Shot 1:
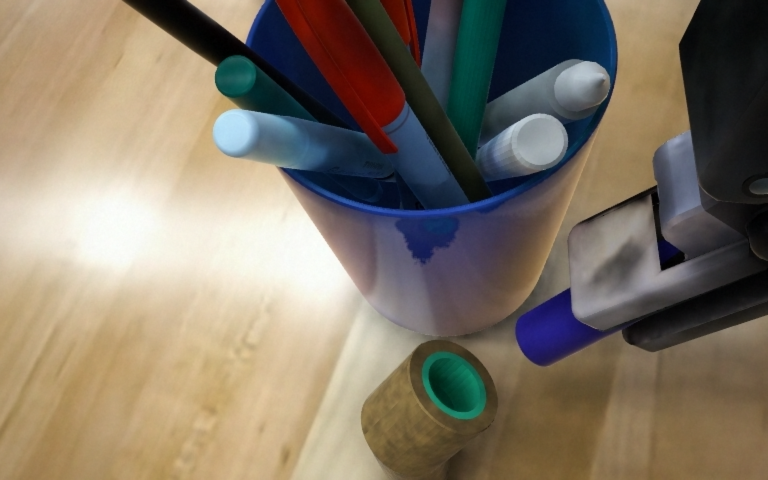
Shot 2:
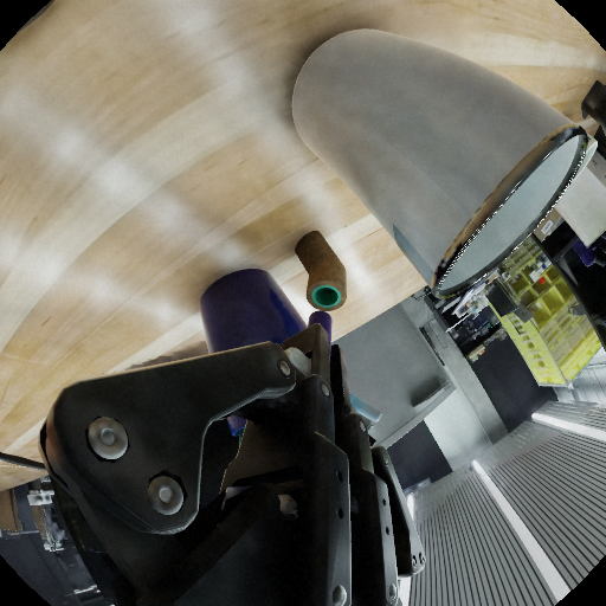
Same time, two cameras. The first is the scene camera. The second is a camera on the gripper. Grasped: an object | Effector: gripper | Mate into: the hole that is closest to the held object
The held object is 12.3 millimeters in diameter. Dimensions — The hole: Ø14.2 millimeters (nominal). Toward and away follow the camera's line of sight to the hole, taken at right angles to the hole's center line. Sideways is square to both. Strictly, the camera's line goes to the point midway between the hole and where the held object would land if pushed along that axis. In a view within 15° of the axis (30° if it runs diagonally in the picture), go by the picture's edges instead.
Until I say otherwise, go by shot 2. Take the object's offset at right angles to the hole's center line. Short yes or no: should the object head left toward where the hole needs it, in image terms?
No
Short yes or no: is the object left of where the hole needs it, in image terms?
Yes
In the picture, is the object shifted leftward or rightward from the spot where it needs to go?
It's shifted leftward.
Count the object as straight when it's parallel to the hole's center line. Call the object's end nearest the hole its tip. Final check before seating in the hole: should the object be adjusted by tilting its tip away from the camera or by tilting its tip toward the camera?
It should be adjusted by tilting its tip 10° toward the camera.
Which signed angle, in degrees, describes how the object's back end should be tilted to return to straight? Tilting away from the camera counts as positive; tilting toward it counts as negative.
+10°
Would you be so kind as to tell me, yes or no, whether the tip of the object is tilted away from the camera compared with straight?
Yes
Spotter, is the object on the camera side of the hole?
Yes
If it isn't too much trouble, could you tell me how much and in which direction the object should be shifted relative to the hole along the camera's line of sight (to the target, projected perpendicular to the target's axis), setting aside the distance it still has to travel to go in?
4.8 mm away from the camera
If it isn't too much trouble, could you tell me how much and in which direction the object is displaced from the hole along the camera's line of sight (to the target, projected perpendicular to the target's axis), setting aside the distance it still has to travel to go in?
4.8 mm toward the camera
